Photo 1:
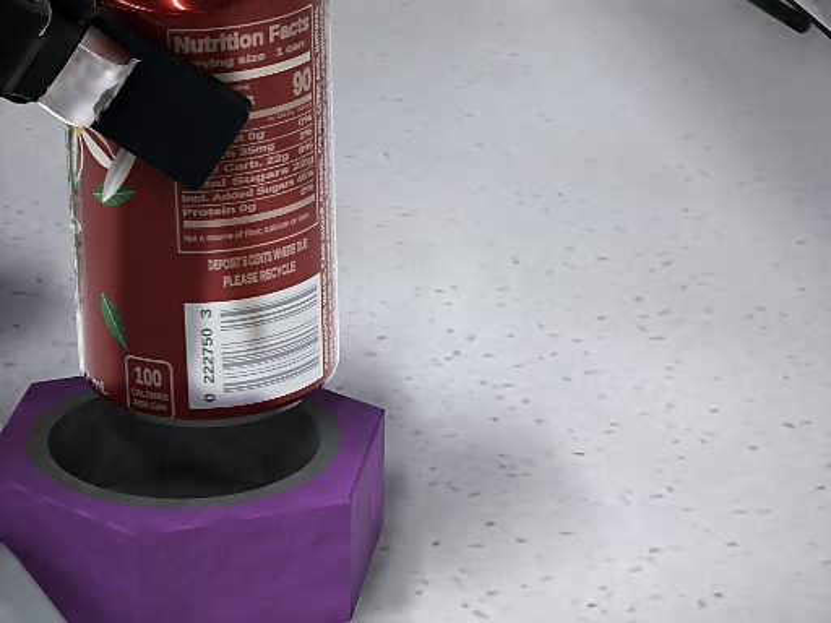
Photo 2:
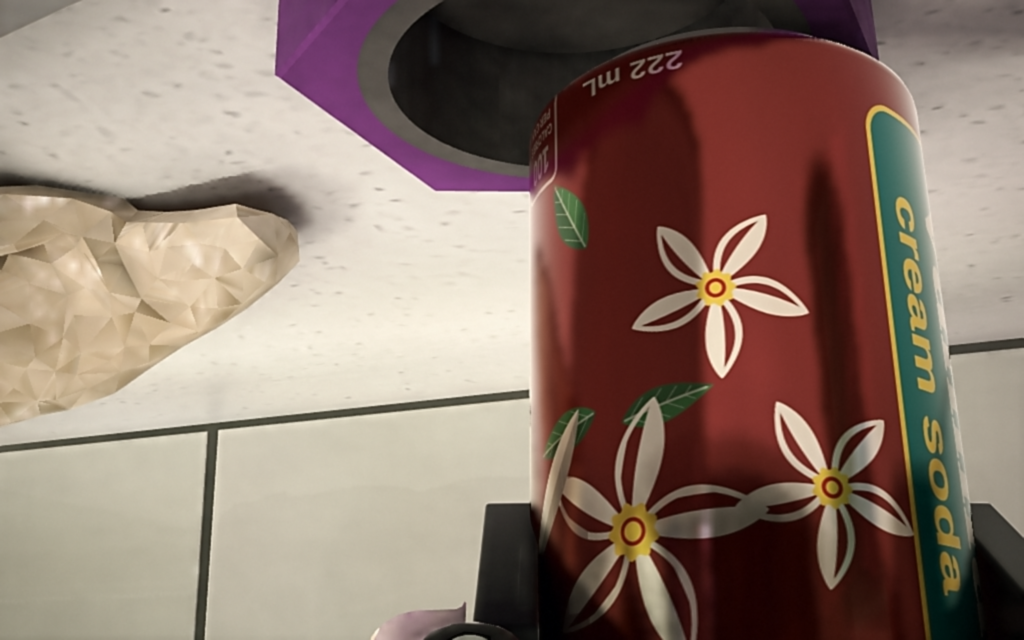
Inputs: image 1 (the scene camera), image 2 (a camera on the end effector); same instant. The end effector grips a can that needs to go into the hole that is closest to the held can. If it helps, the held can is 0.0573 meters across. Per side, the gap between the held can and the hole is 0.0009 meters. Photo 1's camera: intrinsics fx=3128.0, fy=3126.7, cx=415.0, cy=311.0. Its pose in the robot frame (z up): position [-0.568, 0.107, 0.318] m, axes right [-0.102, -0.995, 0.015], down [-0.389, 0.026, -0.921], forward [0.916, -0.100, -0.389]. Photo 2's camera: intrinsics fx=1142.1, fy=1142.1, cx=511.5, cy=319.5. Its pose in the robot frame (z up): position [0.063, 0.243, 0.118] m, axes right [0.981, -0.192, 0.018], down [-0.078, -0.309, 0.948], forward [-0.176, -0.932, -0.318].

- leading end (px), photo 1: (210, 382)
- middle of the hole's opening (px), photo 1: (184, 438)
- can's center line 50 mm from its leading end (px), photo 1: (201, 173)
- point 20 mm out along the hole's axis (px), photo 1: (183, 353)
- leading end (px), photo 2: (715, 112)
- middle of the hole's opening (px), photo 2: (582, 81)
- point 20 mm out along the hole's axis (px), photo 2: (588, 202)
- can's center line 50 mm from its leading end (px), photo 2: (736, 429)
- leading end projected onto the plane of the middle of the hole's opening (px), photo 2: (713, 88)
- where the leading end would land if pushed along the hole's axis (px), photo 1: (211, 400)
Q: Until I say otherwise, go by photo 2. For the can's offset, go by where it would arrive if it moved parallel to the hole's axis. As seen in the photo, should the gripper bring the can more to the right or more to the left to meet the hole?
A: It should bring it more to the left.
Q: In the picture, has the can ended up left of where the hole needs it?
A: No
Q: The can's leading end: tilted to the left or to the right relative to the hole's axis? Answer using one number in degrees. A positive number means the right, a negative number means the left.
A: +1
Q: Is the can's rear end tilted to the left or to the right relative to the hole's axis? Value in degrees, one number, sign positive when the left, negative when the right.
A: +1
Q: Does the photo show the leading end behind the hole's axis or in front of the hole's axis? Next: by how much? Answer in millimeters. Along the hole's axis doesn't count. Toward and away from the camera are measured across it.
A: behind, 6 mm
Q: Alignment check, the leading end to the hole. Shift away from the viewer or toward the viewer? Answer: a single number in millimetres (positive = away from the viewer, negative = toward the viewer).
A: -6
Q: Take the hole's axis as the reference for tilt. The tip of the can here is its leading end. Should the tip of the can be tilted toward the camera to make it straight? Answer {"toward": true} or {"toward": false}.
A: {"toward": true}
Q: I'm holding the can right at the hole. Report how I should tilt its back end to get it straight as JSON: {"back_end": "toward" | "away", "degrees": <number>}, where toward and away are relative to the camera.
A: {"back_end": "away", "degrees": 2}
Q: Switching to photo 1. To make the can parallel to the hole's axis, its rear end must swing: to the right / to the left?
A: right
